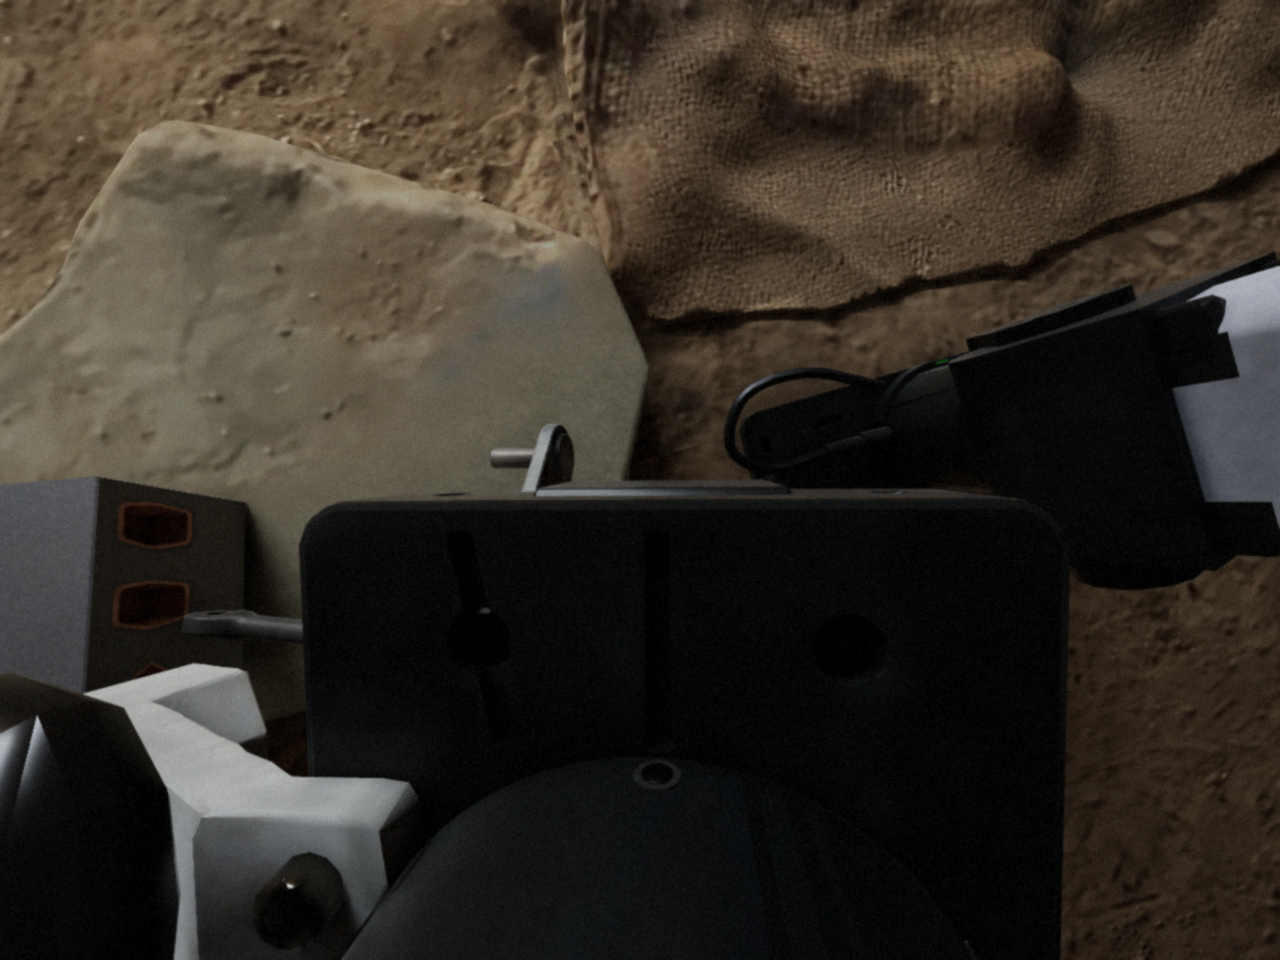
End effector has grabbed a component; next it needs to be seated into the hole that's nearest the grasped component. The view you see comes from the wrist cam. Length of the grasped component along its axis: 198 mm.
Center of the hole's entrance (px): (154, 604)
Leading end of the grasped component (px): (196, 620)
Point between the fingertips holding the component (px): (683, 650)
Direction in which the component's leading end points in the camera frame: [-0.99, -0.01, 0.17]
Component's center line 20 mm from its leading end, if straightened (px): (261, 613)
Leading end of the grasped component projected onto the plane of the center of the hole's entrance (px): (162, 624)

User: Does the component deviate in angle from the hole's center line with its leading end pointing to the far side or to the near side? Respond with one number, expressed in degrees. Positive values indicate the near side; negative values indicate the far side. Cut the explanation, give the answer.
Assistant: -13

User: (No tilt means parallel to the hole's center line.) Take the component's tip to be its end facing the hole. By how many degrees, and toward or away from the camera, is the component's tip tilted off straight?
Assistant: 13 degrees, away from the camera.

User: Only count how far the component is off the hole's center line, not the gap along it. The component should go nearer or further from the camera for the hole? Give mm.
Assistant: Nearer, 3.4 mm.

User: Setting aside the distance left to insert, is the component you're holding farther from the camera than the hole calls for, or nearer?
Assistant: Farther

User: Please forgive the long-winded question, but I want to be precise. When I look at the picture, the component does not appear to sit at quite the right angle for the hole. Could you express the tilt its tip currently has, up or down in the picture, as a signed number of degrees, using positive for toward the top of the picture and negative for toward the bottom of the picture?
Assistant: +8°

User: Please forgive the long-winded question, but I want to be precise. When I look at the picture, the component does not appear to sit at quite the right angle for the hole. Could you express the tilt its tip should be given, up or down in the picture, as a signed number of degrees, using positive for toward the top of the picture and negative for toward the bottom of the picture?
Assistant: -8°
